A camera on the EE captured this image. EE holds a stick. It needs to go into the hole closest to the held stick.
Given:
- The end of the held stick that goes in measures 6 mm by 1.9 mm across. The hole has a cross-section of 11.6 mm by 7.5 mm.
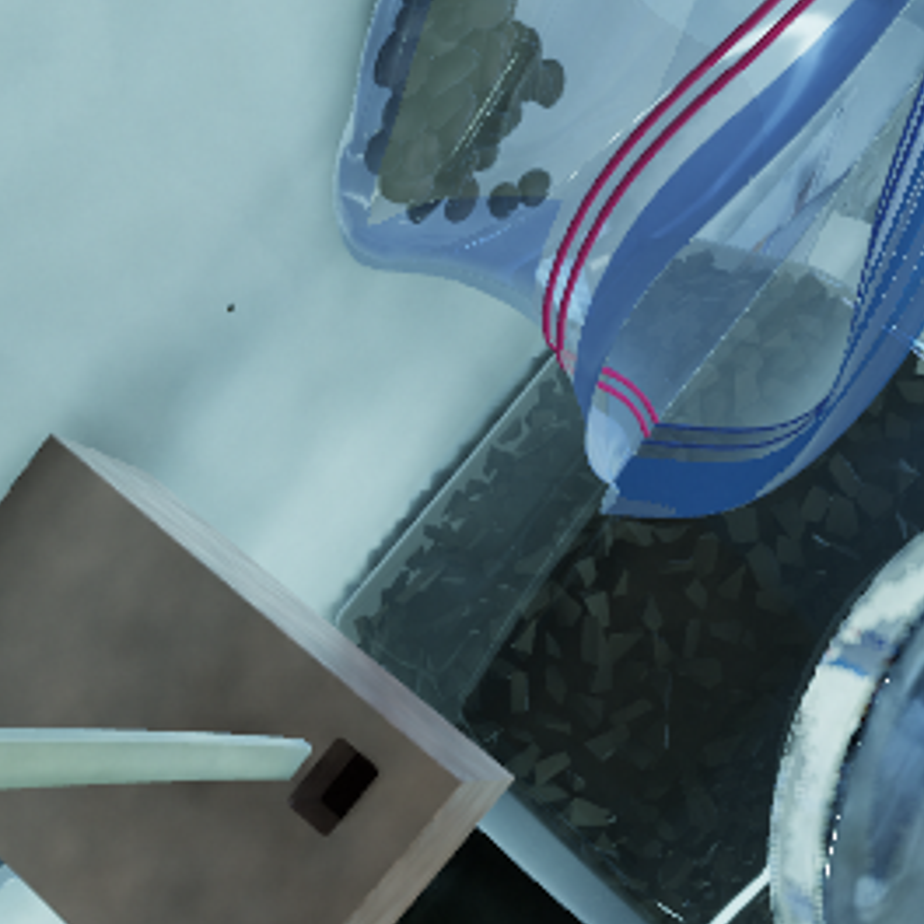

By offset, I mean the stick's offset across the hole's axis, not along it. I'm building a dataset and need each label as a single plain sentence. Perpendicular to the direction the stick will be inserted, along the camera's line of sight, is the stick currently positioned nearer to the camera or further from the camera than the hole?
It is positioned further from the camera.
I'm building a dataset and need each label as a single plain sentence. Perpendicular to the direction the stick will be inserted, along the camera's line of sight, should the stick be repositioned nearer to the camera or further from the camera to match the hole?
It should be repositioned nearer to the camera.
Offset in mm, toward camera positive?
-3.6 mm
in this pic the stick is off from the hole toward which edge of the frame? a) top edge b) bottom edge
a
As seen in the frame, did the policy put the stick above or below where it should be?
Above
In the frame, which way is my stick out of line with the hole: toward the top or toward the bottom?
top
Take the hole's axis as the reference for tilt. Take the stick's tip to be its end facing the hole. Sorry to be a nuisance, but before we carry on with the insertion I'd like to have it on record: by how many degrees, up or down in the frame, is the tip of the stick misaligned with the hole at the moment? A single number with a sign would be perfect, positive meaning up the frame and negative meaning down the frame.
+2°
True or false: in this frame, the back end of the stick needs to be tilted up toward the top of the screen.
True
